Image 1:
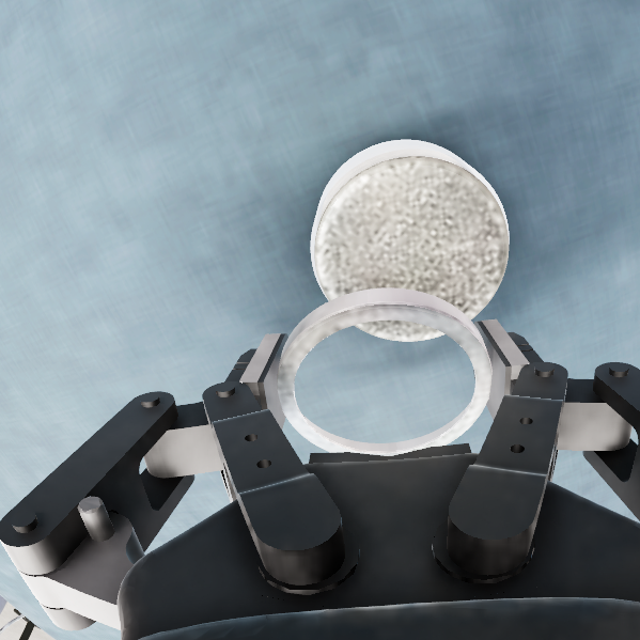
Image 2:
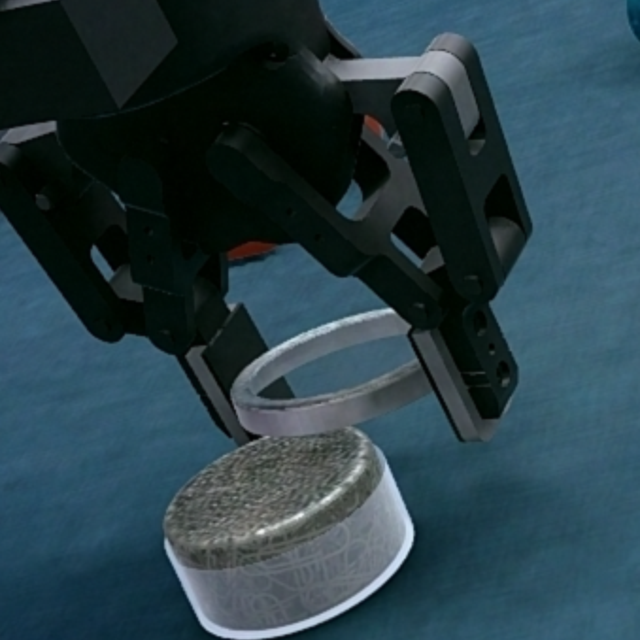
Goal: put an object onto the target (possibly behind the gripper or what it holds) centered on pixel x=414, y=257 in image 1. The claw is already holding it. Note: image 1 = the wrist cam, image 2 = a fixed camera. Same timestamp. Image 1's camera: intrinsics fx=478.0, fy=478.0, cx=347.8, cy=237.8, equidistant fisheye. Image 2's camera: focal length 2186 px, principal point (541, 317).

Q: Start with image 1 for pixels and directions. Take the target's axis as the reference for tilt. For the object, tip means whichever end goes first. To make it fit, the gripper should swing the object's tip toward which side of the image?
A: Left
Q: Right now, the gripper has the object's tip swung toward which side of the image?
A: Right
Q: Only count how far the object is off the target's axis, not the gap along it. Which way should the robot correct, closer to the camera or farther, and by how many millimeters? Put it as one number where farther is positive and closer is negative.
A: -34 mm
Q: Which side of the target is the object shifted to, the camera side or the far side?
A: The far side, 34 mm.
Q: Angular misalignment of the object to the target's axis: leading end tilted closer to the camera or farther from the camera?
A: Closer
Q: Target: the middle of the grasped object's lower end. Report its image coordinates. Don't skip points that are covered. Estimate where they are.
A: (384, 377)
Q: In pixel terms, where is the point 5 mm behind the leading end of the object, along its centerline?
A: (385, 388)
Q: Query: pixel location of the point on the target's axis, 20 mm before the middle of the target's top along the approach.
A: (424, 287)
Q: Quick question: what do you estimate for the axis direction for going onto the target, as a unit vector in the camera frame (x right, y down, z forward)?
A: [0.01, -0.32, 0.95]
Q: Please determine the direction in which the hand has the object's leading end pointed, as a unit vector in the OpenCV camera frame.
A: [0.02, -0.41, 0.91]
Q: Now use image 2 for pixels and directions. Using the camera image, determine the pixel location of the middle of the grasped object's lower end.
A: (354, 382)
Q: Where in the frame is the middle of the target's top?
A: (266, 481)
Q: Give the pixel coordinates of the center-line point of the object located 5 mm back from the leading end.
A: (349, 364)
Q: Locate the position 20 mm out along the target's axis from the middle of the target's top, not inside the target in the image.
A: (235, 413)
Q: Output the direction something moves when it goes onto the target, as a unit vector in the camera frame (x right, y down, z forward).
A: [0.32, 0.86, 0.39]
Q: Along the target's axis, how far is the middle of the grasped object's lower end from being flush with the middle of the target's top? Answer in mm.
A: 7 mm
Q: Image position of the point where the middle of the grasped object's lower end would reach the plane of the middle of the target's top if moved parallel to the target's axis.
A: (363, 403)
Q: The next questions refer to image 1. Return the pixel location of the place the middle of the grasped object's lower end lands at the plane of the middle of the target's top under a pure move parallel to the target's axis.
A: (383, 365)
